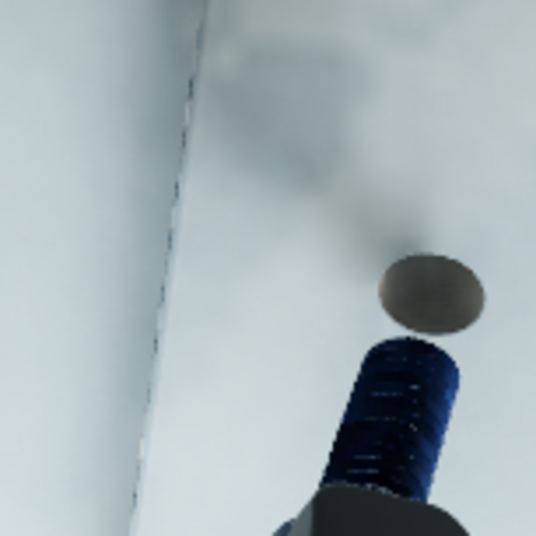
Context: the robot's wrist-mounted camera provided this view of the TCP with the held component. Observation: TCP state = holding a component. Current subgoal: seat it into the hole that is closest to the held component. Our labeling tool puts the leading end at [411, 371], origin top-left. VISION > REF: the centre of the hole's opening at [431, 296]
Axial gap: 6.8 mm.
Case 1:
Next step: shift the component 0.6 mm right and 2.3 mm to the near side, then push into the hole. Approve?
No. Swing the component's tail end 6 degrees right, pivoting on its leading end. Then make that move, and slide it straight in.

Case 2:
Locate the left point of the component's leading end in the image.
[363, 359]

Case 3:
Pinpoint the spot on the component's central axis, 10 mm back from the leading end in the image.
[382, 461]

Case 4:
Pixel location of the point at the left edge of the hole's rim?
[379, 287]

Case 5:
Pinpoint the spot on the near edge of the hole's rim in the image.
[438, 256]

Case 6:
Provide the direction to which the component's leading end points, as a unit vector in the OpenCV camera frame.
[0.19, -0.52, 0.83]

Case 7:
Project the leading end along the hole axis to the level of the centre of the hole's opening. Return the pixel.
[421, 314]
